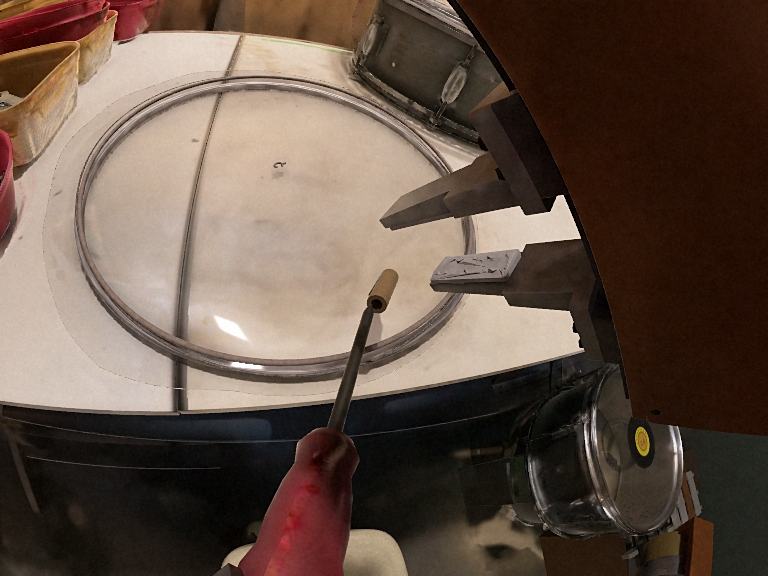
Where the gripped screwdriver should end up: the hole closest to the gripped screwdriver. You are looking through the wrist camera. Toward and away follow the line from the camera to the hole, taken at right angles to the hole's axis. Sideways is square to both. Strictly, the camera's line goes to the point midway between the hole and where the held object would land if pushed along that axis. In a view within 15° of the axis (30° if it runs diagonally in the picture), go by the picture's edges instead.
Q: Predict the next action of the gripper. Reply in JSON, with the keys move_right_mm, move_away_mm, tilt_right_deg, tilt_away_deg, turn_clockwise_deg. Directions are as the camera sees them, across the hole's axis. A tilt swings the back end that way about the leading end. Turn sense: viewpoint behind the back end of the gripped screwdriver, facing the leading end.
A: {"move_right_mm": 2.8, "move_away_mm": -0.3, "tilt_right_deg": -6, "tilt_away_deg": -1, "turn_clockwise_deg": 0}
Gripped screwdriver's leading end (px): (370, 304)
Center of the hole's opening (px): (376, 304)
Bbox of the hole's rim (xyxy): [371, 299, 382, 309]
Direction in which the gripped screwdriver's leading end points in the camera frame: [0.12, -0.49, 0.87]
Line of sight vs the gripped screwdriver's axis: 33°
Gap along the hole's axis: 2.6 mm
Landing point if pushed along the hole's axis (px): (372, 302)
